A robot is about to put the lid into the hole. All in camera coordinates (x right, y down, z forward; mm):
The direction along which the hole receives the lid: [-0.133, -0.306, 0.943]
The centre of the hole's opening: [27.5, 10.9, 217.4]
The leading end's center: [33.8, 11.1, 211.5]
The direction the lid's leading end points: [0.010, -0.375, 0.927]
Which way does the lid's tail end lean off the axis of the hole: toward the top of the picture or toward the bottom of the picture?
Down
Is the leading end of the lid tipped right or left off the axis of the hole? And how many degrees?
Right, 8°
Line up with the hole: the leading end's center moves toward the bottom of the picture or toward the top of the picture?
Down
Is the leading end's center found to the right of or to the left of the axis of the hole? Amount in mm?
Right, 5.5 mm
